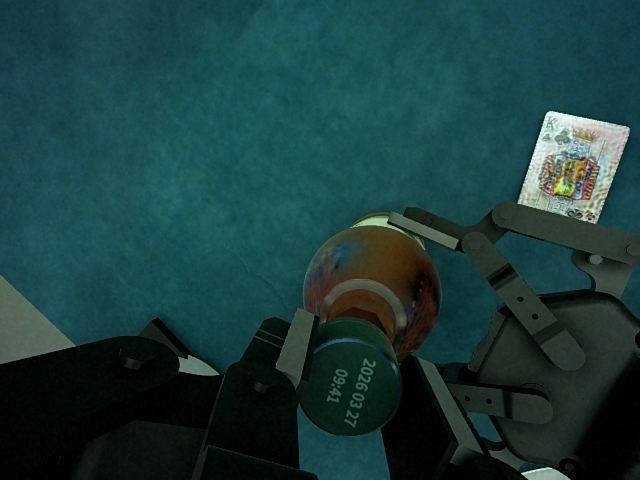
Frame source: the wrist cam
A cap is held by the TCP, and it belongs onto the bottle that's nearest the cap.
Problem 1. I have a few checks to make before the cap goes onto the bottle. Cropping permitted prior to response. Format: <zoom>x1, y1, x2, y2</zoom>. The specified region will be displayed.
<zoom>260, 270, 440, 450</zoom>
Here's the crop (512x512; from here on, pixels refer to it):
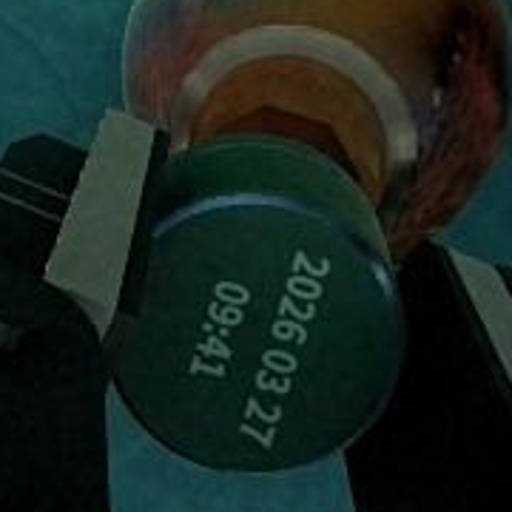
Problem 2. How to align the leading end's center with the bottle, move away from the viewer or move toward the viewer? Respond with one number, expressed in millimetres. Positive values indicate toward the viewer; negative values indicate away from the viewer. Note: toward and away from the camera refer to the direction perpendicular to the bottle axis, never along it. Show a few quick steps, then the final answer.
Leading end at (249, 262), bottle at (276, 188)
Gap along the axis ≈ 12.4 mm
Pushed straight on, it lands at (263, 215)
Its miss has a component of 29.9 px away from the viewer
Scale that way ≈ 8.03 px/mm
Offset = 29.9 / 8.03 = 3.7 mm
=> 3.7
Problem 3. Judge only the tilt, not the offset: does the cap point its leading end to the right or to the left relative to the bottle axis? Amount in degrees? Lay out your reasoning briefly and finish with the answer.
Leading end at (249, 262)
10 mm back along its center line: (250, 309)
If it were straight, that would be at (236, 308)
The difference has a component of 14.1 px to the right
At about 10.53 px/mm, that's 14.1 / 10.53 = 1.3 mm
Its back end leans asin(1.3 / 10) = 7° that way, so its leading end points to the left
=> 7° left
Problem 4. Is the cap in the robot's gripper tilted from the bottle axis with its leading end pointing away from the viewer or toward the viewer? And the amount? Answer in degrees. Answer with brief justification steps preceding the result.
Leading end at (249, 262)
10 mm back along its center line: (250, 309)
If it were straight, that would be at (236, 308)
The difference has a component of 3.6 px toward the viewer
At about 9.6 px/mm, that's 3.6 / 9.6 = 0.4 mm
Its back end leans asin(0.4 / 10) = 2° that way, so its leading end points away from the viewer
=> 2° away
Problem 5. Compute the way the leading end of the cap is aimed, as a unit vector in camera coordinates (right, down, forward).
[0.07, -0.11, 0.99]
